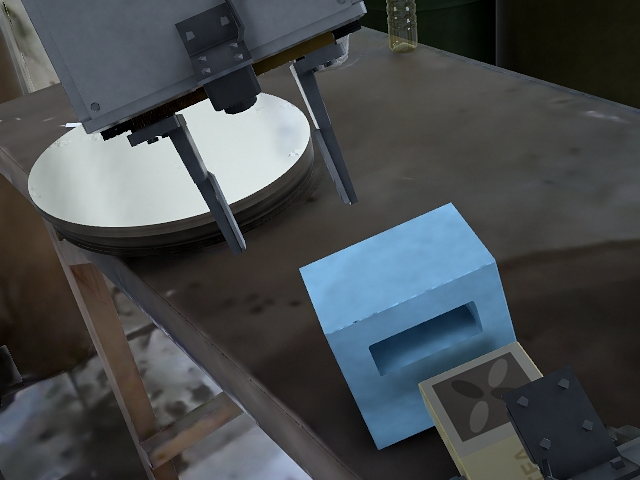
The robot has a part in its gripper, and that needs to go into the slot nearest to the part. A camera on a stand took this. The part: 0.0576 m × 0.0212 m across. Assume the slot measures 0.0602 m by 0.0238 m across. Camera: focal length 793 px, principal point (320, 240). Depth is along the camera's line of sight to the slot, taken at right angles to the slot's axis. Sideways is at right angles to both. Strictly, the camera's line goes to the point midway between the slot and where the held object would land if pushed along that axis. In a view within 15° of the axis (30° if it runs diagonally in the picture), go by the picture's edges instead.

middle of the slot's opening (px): (426, 338)
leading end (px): (471, 374)
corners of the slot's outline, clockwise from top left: (367, 346), (474, 299), (483, 331), (380, 376)
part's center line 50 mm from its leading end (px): (513, 443)
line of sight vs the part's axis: 49°
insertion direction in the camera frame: [-0.24, -0.52, 0.82]
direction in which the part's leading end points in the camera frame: [-0.25, -0.52, 0.82]
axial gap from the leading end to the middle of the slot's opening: 13.0 mm
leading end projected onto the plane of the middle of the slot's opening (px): (461, 358)
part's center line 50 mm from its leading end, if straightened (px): (512, 443)
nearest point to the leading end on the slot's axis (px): (435, 354)

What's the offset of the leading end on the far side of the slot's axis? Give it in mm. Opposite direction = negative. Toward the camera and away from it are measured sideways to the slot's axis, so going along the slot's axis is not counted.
+25.8

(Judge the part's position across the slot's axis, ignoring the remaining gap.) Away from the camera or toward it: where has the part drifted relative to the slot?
Away from it

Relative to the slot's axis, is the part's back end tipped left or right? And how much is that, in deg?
right, 1°

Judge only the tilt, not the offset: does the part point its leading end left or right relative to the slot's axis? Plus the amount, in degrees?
left, 1°
